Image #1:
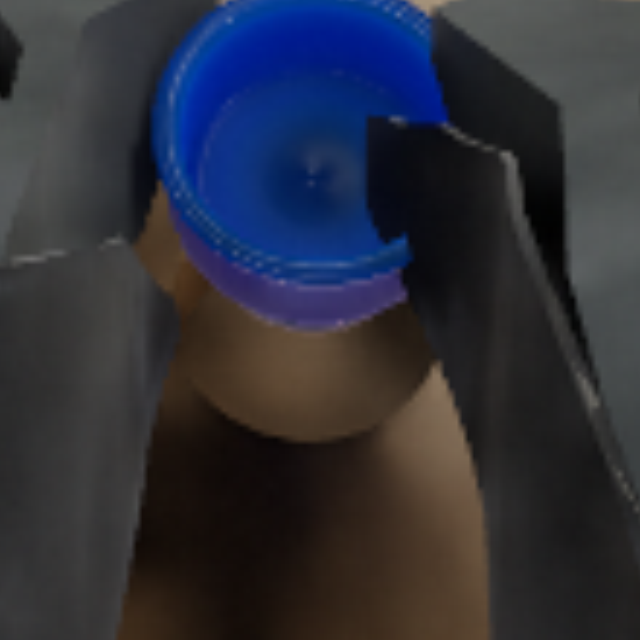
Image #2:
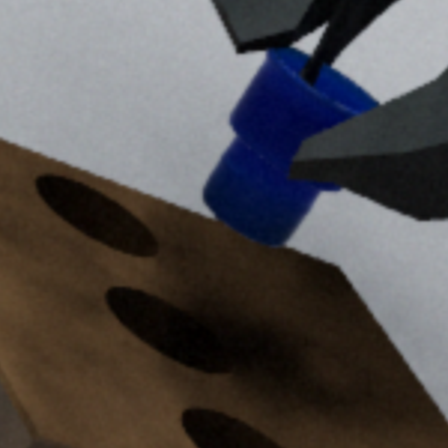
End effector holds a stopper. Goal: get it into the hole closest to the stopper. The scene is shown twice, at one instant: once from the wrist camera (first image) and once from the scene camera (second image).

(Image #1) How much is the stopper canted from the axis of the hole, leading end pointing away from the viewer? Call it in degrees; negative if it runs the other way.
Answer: 3.6
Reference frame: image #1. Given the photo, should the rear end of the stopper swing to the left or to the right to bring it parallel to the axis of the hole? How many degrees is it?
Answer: Left, 0.2°
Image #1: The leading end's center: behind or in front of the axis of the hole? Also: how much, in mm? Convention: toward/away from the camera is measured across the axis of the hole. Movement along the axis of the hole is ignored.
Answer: In front, 1.0 mm
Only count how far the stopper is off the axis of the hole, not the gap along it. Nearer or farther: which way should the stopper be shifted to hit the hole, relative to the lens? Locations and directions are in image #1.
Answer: Farther
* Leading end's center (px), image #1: [311, 241]
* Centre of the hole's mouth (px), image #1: [308, 311]
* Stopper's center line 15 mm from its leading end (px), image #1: [317, 155]
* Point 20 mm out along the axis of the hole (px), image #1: [314, 195]
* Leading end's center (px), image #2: [239, 223]
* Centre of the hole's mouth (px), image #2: [169, 330]
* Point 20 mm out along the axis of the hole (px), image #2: [256, 189]
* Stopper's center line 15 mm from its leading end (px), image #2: [308, 116]
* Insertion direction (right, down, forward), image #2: [-0.49, 0.82, 0.28]
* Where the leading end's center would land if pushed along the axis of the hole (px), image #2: [173, 329]
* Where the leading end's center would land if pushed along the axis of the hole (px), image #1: [306, 326]
